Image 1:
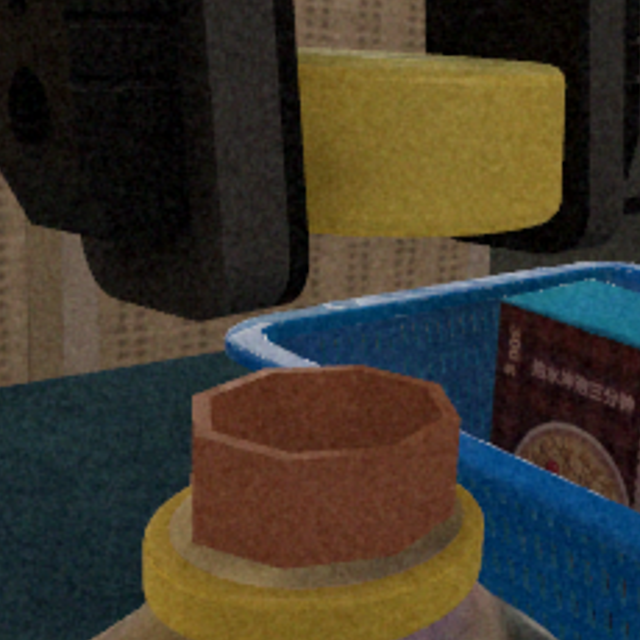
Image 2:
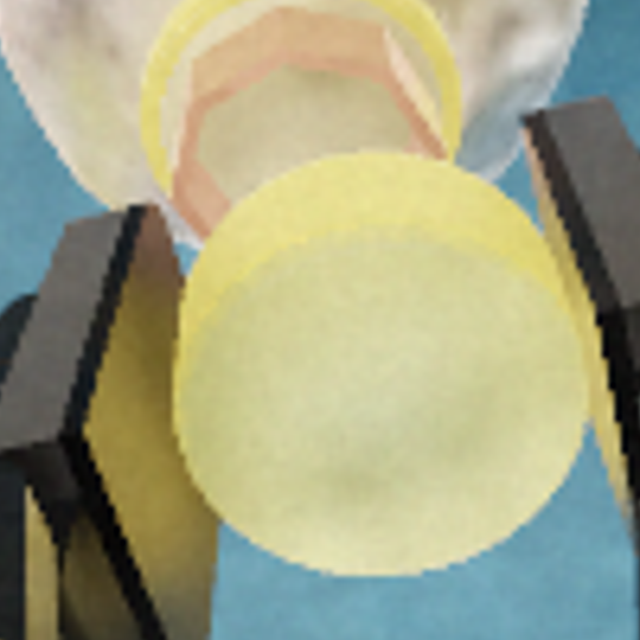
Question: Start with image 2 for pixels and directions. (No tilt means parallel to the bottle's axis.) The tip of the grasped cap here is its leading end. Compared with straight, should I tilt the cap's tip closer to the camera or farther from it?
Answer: Closer to the camera.
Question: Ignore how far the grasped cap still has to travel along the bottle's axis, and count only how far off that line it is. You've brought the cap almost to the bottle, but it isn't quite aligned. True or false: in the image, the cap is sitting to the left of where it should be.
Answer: False
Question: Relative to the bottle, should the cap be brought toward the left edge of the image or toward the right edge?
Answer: It should be brought toward the left edge.
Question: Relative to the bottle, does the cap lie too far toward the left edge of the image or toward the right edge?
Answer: It lies too far toward the right edge.
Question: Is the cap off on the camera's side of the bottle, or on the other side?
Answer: the other side
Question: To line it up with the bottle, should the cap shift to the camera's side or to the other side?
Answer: the camera's side
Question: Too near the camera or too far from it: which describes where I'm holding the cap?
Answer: Too far from it.
